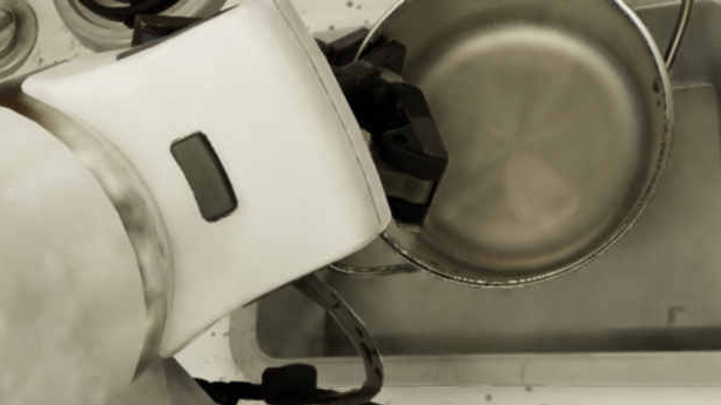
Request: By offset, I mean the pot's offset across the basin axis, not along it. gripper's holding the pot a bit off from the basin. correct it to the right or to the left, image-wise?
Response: to the left
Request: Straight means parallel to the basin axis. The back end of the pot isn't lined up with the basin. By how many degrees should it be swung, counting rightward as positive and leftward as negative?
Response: -5°
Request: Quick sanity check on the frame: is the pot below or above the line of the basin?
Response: Above
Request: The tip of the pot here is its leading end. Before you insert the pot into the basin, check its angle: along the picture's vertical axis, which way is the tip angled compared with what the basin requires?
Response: Up
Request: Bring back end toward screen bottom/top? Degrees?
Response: Toward screen top, 12°
